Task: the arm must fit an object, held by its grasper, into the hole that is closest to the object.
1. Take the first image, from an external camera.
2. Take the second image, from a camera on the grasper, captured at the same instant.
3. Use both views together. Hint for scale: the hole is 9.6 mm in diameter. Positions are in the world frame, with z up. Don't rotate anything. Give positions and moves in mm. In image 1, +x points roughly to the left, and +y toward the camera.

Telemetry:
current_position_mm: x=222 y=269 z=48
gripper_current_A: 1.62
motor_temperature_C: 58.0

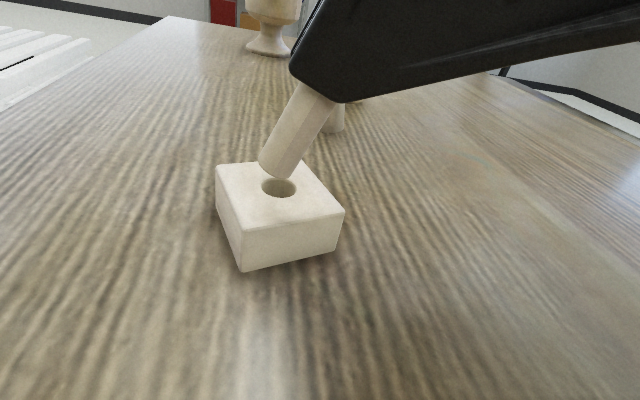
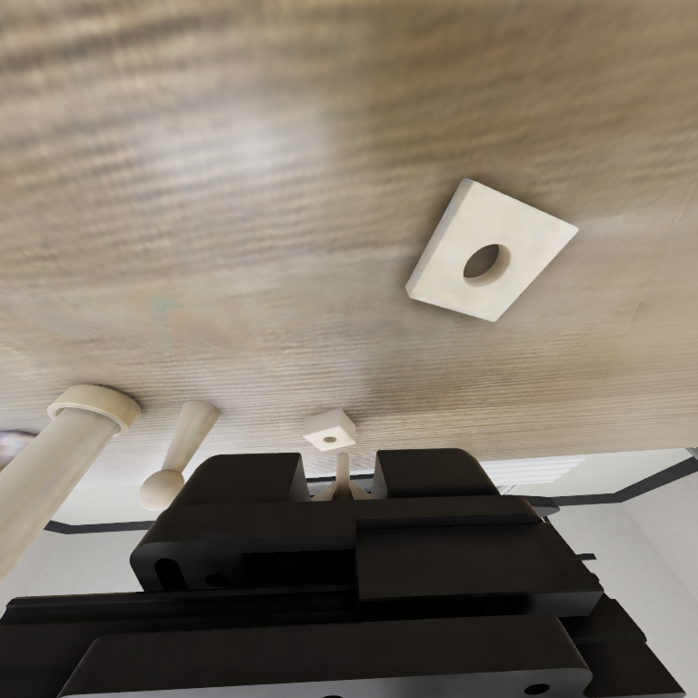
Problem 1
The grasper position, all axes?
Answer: x=222 y=269 z=48
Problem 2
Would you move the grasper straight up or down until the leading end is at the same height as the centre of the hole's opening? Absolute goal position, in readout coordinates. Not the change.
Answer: x=222 y=269 z=37
